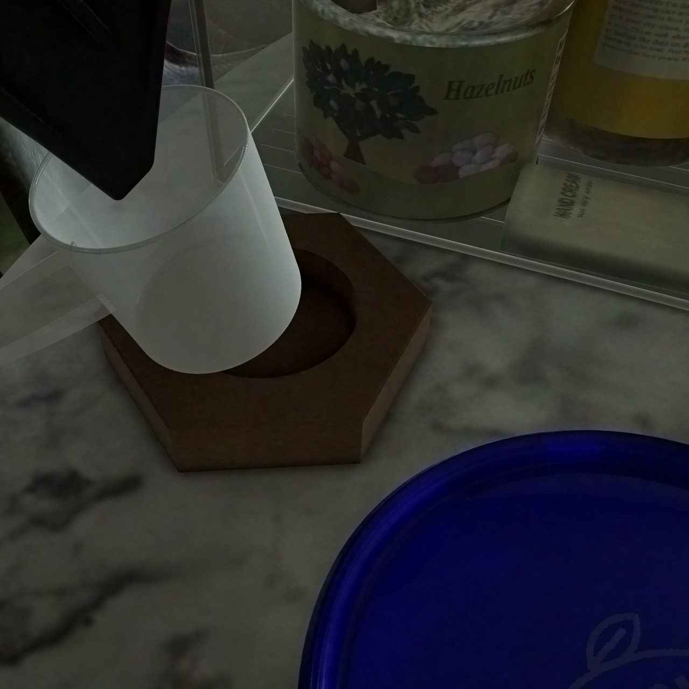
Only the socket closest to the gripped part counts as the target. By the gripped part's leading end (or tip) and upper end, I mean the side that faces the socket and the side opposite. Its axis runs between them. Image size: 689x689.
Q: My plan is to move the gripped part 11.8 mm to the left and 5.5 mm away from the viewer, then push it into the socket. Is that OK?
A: No. That move goes the wrong way. Swing the gripped part's upper end 14° to the right and 6° away from the viewer, pivoting on its leading end. Shift the gripped part 11.8 mm to the right and 5.5 mm away from the viewer. Then slide it straight in.
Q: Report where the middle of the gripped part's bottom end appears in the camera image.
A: (218, 302)
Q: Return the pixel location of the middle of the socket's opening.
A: (265, 306)
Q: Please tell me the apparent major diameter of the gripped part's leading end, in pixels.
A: 175
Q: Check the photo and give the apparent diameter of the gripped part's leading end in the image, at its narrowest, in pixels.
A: 129
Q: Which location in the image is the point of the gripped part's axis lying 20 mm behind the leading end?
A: (189, 251)
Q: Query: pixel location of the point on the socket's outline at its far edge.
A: (257, 244)
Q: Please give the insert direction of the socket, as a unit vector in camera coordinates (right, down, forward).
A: [-0.02, 0.67, 0.74]
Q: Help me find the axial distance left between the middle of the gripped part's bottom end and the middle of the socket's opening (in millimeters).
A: 8.5
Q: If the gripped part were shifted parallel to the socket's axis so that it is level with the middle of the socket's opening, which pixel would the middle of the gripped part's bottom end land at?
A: (221, 325)
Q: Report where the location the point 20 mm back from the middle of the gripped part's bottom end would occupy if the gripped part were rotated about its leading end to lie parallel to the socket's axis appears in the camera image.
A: (210, 241)
